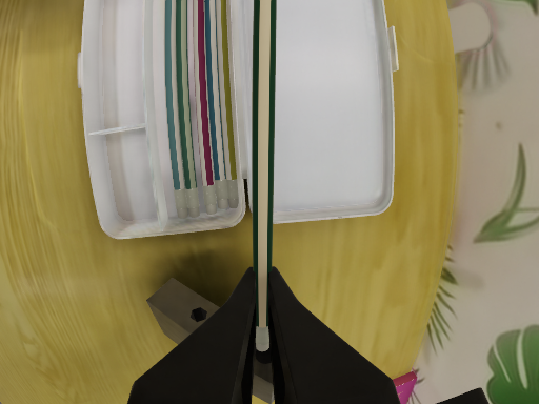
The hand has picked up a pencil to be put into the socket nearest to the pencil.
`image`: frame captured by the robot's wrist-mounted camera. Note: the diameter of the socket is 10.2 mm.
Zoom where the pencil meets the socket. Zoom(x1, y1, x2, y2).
zoom(210, 280, 320, 390)
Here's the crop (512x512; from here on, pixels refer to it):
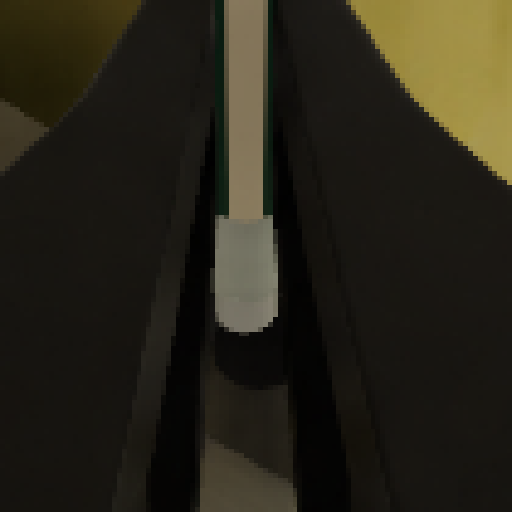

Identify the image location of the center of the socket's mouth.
(259,347)

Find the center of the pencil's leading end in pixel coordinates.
(245,313)

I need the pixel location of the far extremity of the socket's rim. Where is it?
(259,305)

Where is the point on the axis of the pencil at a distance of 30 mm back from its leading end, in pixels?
(245,108)

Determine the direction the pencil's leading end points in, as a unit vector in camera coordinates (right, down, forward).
[-0.01, 0.94, 0.34]

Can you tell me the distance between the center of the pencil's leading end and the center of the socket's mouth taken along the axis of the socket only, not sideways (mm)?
3.2 mm

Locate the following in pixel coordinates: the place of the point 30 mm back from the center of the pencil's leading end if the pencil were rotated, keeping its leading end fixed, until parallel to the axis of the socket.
(245,168)

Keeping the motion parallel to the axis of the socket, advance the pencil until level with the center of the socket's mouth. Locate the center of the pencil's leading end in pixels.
(245,325)

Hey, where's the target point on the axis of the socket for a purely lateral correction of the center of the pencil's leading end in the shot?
(260,335)

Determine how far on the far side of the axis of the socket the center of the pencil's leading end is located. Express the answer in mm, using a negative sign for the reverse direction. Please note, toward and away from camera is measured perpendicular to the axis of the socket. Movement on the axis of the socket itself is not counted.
2.7

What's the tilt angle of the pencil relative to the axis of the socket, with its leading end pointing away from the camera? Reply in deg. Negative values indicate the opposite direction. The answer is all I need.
-14

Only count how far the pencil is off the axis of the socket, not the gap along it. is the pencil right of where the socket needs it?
no
